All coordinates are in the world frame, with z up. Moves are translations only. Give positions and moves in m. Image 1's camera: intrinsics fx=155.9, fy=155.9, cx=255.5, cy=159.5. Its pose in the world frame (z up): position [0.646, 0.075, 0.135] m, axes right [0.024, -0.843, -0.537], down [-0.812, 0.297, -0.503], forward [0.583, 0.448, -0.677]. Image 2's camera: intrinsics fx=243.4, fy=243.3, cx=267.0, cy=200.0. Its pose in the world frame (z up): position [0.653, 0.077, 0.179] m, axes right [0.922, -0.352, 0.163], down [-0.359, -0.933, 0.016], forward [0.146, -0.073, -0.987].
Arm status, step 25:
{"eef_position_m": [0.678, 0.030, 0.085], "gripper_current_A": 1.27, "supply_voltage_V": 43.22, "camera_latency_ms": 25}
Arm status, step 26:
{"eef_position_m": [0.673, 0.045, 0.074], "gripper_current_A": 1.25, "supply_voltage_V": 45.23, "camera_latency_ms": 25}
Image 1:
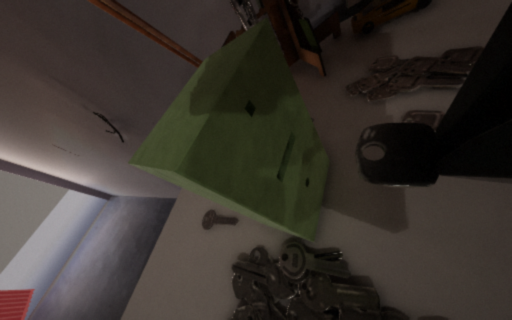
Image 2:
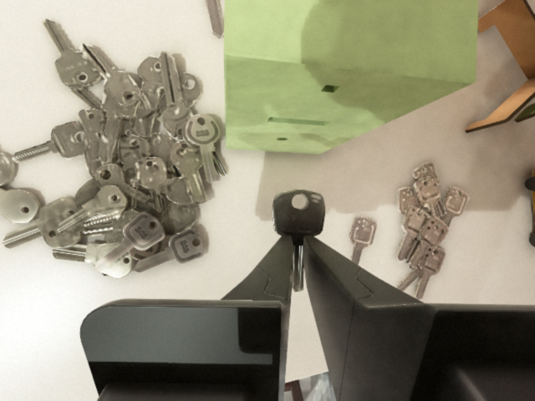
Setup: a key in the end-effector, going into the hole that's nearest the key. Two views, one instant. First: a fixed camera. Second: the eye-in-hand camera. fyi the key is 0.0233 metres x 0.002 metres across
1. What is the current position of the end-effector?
[0.673, 0.045, 0.074]
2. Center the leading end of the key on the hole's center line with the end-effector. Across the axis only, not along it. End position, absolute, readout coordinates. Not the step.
[0.673, 0.045, 0.071]
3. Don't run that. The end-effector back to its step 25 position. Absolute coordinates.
[0.678, 0.030, 0.085]
